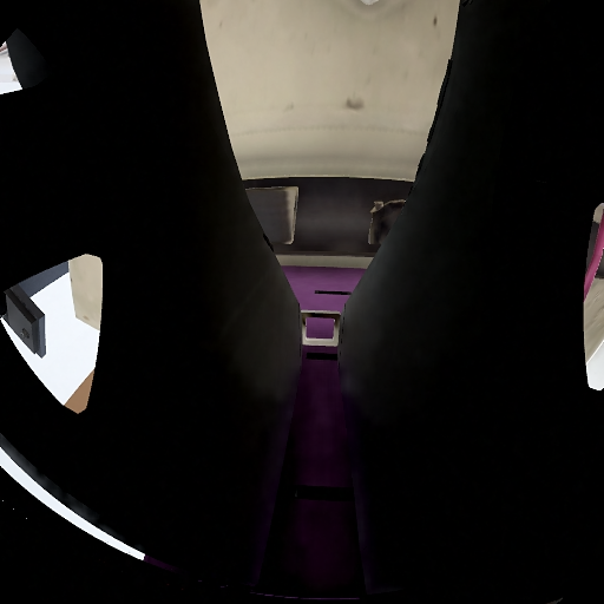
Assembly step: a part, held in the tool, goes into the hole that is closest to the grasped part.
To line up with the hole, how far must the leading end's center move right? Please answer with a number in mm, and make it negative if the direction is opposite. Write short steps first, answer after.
Leading end at [319, 344], hole at [332, 356]
Gap along the axis ≈ 3.1 mm
Pushed straight in, it lands at [319, 350]
Its miss has a component of 14.1 px left
Scale that way ≈ 2.78 px/mm
Offset = 14.1 / 2.78 = 5.1 mm
=> 5.1

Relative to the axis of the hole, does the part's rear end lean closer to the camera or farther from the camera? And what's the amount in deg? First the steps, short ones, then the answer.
Leading end at [319, 344]
10 mm back along its center line: [320, 320]
If it were straight, that would be at [320, 320]
The difference has a component of 0.4 px farther from the camera
At about 1.6 px/mm, that's 0.4 / 1.6 = 0.2 mm
Its rear end leans asin(0.2 / 10) = 1° that way, so its leading end points closer to the camera
=> farther, 1 degree

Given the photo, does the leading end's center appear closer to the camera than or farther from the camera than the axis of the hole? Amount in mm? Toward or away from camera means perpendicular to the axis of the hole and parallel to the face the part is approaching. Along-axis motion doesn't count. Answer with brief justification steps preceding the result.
Leading end at [319, 344], hole at [332, 356]
Gap along the axis ≈ 3.1 mm
Pushed straight in, it lands at [319, 350]
Its miss has a component of 5.2 px farther from the camera
Scale that way ≈ 1.77 px/mm
Offset = 5.2 / 1.77 = 2.9 mm
=> farther, 2.9 mm

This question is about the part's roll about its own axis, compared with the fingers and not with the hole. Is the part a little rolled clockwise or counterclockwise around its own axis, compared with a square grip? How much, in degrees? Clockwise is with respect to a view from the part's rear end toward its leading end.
clockwise, 1 degree

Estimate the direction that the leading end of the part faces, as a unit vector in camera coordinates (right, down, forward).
[0.00, 0.89, 0.46]

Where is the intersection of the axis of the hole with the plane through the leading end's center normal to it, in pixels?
[333, 350]
